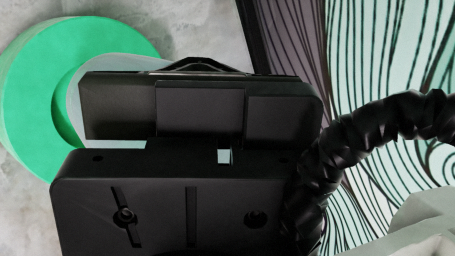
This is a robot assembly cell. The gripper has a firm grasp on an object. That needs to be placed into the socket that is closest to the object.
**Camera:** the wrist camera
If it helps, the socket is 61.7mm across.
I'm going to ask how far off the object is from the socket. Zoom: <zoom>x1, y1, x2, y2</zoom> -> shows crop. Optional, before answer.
<zoom>0, 0, 220, 220</zoom>
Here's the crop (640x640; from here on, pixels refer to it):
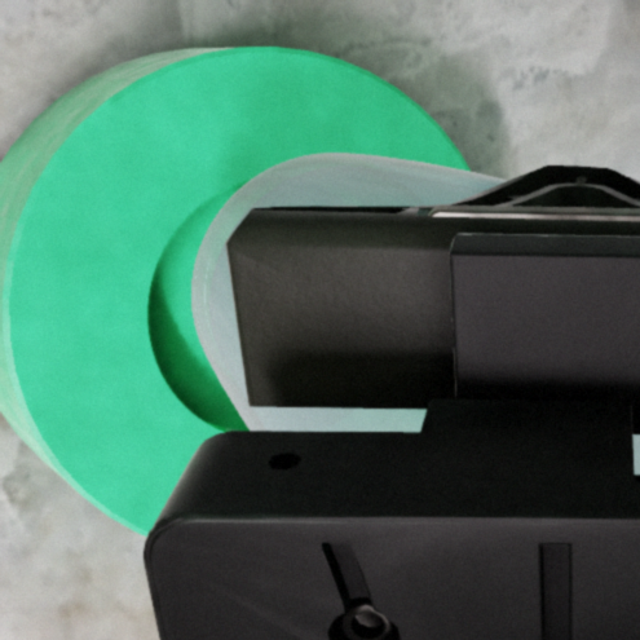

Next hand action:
Swing the object's tail end 9° toward the top of the picture and 5° toward the viewer, pivoting on its leading end. Shift the object 8.6 mm toward the bottom of the picture and 4.7 mm away from the viewer. Then guide it straight in.

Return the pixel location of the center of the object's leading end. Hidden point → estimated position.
(319, 280)

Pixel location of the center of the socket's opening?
(286, 310)

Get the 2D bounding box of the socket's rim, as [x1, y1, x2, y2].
[147, 174, 406, 440]

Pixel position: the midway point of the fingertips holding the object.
(579, 418)

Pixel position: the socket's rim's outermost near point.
(155, 268)

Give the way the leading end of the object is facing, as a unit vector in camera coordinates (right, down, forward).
[-0.65, -0.35, 0.67]

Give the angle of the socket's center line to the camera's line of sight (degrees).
25°

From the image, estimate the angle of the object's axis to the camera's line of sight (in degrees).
32°

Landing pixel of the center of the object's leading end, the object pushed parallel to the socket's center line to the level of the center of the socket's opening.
(279, 268)

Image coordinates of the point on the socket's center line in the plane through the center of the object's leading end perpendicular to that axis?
(325, 324)
